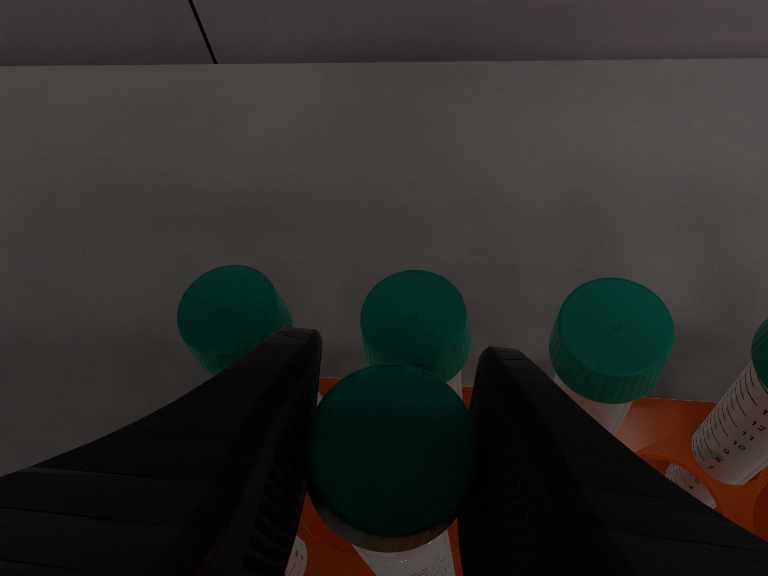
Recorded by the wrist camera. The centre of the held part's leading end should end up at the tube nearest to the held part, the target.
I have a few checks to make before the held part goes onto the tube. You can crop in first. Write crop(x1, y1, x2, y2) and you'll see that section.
crop(230, 246, 560, 576)
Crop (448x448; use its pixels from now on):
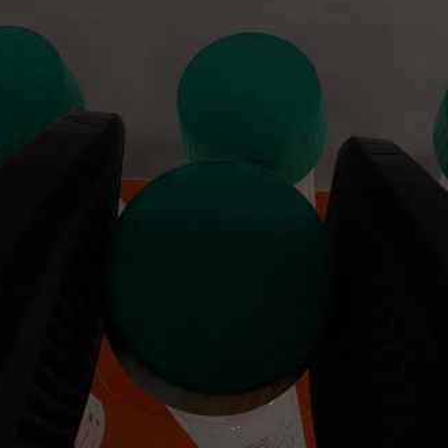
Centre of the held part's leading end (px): [214, 295]
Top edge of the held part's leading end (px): [214, 186]
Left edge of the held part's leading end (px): [100, 296]
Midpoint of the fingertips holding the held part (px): [222, 197]
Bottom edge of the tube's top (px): [219, 432]
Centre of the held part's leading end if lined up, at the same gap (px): [188, 292]
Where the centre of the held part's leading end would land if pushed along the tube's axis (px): [240, 361]
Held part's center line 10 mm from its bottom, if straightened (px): [201, 262]

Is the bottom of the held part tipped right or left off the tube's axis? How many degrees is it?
9° left

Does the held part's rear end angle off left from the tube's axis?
No

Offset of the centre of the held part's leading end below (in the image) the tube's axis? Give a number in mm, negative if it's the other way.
0.4

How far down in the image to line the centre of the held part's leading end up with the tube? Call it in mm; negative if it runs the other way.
-0.4
